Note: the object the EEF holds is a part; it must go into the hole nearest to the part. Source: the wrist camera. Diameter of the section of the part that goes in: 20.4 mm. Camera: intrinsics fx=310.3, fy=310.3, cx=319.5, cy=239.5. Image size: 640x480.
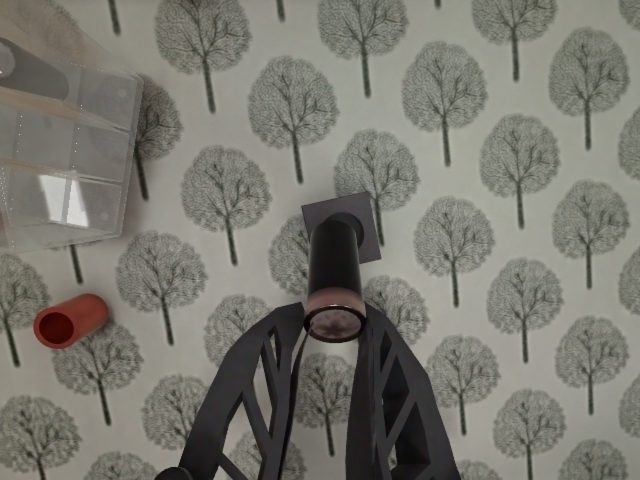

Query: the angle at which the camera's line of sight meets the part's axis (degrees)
39 degrees
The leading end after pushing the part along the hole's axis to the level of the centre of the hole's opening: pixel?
(330, 235)
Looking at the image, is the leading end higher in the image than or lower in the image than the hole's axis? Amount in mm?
Lower, 0.5 mm
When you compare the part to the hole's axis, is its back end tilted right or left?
Left
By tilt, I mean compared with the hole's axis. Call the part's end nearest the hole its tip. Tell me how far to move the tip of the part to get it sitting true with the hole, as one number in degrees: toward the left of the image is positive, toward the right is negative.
4°
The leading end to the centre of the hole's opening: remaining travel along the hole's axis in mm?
Unclear when looking along the axis: roughly 2 to 18 mm. A side view would help.
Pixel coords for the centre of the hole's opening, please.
(342, 234)
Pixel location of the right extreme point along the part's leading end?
(356, 239)
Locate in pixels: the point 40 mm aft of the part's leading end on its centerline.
(334, 311)
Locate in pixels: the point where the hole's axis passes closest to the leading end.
(346, 237)
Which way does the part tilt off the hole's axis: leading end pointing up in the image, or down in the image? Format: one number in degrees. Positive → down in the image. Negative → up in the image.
-33
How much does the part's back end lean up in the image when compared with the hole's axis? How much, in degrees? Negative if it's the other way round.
-33
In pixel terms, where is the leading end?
(333, 238)
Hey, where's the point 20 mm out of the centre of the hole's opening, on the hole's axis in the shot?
(348, 238)
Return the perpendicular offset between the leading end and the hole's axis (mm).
5.9 mm
